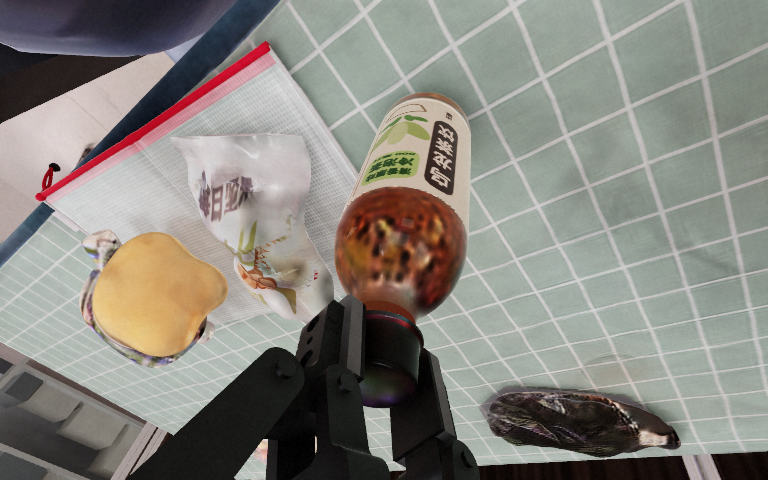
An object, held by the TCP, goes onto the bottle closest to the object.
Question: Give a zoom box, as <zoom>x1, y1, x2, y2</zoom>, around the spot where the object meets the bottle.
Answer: <zoom>300, 280, 440, 420</zoom>
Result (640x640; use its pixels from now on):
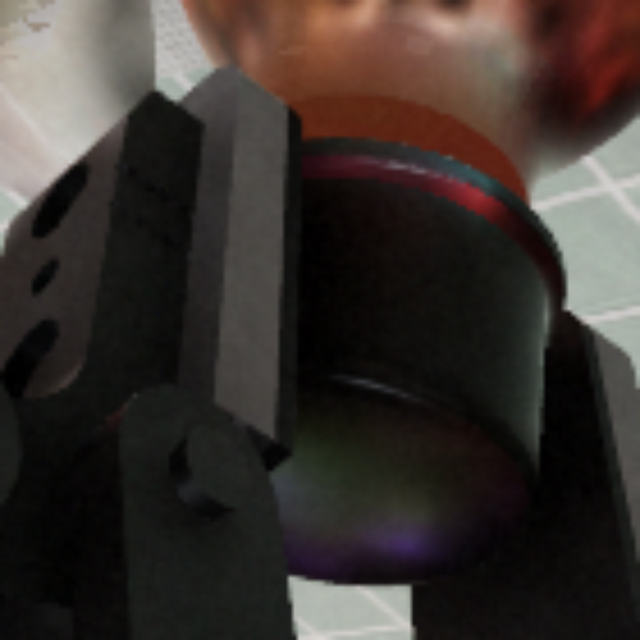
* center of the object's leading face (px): x=369, y=266
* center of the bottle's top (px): x=381, y=190
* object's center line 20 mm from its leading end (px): x=336, y=482
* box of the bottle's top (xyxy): [237, 93, 530, 279]
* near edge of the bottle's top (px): x=402, y=98
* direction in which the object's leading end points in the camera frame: [0.12, -0.62, 0.77]
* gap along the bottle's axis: 8.2 mm
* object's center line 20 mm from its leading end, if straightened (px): x=320, y=486
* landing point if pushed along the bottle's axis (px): x=386, y=189

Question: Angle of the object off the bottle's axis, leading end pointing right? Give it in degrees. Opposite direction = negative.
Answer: -3

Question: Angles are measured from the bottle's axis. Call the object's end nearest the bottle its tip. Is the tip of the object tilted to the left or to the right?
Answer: The tip is tilted to the left.

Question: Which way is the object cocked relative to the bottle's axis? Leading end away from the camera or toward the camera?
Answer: away
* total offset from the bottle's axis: 0.5 mm
